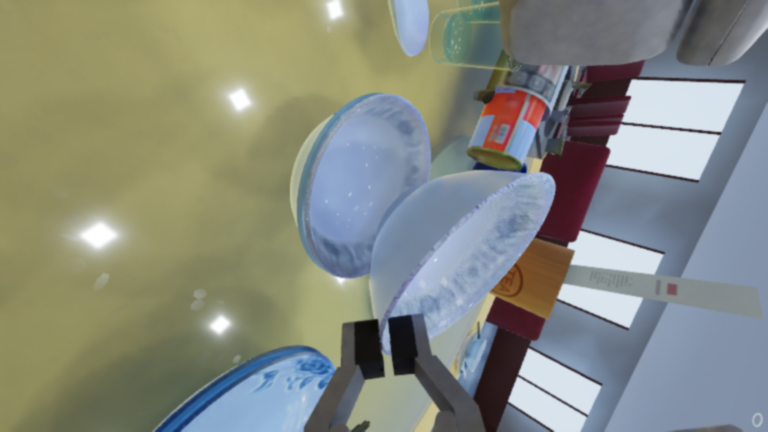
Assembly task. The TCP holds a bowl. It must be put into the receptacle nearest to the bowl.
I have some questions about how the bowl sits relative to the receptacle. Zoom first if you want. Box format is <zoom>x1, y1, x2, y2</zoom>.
<zoom>160, 20, 560, 420</zoom>
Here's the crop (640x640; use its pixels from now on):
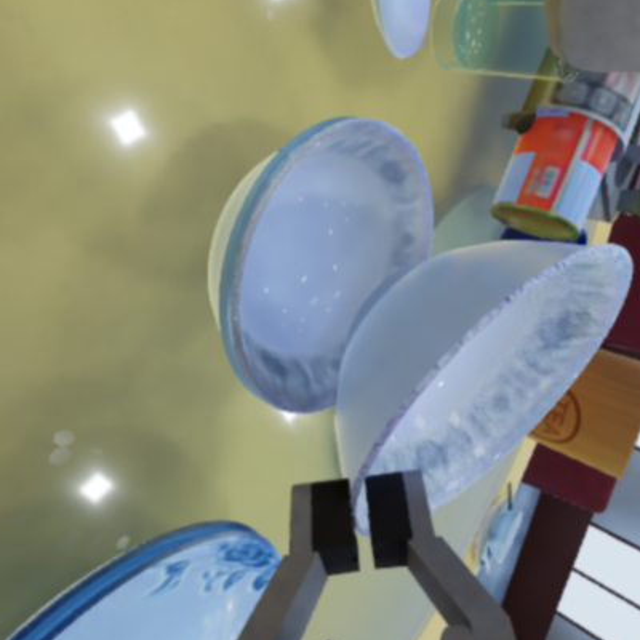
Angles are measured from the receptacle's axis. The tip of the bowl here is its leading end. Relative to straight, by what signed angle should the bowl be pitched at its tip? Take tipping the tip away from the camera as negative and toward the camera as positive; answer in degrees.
+5°
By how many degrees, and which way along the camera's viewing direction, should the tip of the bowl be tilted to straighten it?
5° toward the camera
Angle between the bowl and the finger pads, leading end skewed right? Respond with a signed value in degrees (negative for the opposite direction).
-30
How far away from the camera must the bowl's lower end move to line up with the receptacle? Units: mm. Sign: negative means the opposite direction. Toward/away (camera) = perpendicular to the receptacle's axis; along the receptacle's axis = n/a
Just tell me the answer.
-2.7
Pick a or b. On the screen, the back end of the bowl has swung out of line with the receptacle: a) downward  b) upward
a
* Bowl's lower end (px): (402, 317)
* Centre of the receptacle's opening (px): (356, 277)
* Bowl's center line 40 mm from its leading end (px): (482, 392)
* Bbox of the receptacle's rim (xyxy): [240, 126, 430, 407]
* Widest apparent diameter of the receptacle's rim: 293 px
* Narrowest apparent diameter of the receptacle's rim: 173 px
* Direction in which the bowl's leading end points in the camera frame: [-0.58, -0.59, 0.56]
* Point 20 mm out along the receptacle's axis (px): (399, 291)
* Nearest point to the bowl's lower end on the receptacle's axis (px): (406, 294)
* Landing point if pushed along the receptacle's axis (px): (352, 298)
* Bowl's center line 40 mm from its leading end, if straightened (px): (507, 356)
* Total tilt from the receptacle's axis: 20°
